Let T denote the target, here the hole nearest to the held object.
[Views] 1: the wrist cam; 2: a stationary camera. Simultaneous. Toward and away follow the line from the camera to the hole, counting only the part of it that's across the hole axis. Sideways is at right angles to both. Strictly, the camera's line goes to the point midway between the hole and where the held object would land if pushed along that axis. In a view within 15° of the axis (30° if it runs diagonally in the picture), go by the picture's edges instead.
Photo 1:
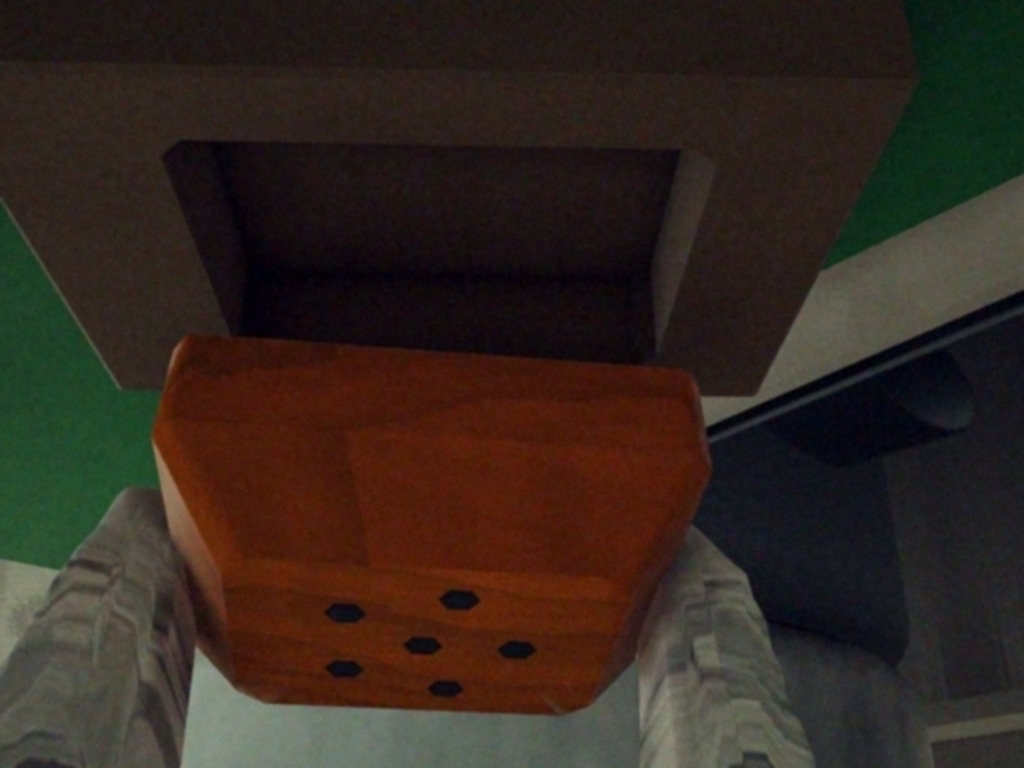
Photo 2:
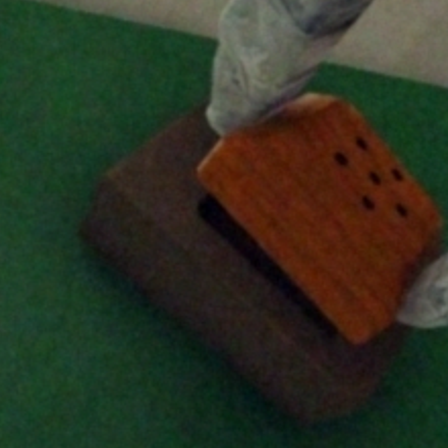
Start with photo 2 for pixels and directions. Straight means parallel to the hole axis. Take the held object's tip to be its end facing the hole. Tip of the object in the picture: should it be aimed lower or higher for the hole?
higher
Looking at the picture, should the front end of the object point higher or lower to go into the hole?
higher
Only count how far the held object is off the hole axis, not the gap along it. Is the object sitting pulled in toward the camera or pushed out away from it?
Pulled in toward the camera, 11 mm.
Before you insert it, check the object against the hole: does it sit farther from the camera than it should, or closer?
Closer
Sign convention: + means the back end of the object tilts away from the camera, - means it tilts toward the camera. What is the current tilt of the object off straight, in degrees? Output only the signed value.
+15.0
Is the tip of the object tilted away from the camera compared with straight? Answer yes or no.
no
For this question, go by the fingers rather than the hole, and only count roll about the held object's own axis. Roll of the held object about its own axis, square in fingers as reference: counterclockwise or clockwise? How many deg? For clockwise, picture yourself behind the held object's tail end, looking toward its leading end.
clockwise, 1.5 degrees
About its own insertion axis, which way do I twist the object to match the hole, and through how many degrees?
Counterclockwise, through 5.0 degrees.
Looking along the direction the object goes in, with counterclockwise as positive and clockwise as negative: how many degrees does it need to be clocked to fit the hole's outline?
5.0°
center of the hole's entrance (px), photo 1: [445, 271]
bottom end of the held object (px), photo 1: [430, 466]
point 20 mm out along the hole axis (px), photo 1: [439, 469]
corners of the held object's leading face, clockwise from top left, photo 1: [182, 320], [694, 358], [617, 577], [216, 555]
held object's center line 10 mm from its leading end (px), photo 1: [426, 555]
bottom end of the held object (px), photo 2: [316, 230]
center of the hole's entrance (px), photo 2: [313, 232]
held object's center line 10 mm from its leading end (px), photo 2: [345, 204]
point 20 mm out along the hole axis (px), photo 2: [356, 197]
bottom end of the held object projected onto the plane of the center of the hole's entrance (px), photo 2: [285, 255]
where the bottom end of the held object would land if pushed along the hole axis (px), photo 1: [435, 326]
